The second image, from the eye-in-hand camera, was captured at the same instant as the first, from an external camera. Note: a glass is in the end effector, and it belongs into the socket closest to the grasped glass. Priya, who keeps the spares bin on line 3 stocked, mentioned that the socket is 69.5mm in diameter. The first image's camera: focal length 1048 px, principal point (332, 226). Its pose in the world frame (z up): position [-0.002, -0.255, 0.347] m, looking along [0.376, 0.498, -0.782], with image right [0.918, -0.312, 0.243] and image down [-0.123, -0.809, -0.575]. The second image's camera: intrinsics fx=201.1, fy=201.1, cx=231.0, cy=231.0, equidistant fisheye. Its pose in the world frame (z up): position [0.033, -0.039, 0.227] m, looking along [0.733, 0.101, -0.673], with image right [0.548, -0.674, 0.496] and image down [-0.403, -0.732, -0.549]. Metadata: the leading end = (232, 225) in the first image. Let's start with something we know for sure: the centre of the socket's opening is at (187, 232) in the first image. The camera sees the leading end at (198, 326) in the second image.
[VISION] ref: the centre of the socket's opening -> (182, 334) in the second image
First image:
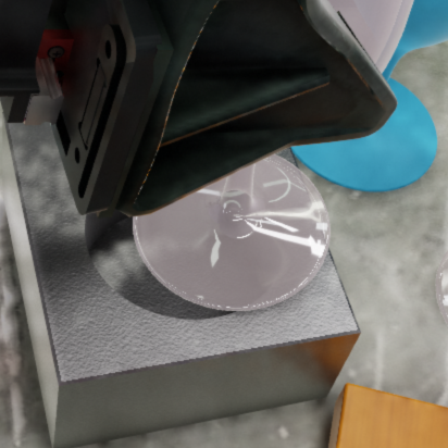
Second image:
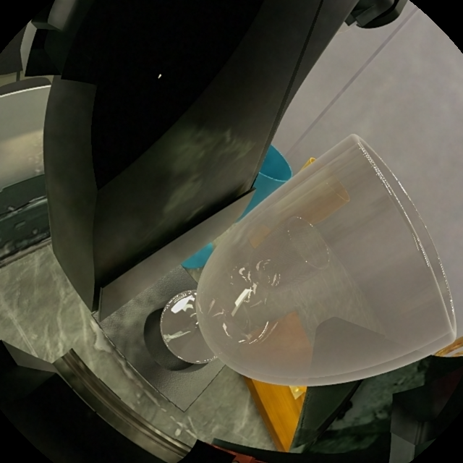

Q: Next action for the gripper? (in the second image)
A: Tilt the glass's rear end 3° toward the top of the picture and 4° away from the viewer, pivoting on its leading end. Shift the glass 1.9 mm toward the bottom of the picture and 14.7 mm toward the viewer. Then push it straight in.
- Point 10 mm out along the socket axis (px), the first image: (191, 215)
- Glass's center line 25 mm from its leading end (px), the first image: (239, 184)
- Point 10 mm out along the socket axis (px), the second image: (186, 333)
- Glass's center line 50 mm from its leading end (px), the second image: (221, 319)
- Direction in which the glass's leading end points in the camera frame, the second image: [-0.46, 0.49, 0.74]
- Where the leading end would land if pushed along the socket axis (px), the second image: (195, 327)
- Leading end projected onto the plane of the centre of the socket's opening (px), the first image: (229, 235)
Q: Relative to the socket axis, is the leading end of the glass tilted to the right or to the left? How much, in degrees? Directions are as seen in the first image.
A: Right, 4°
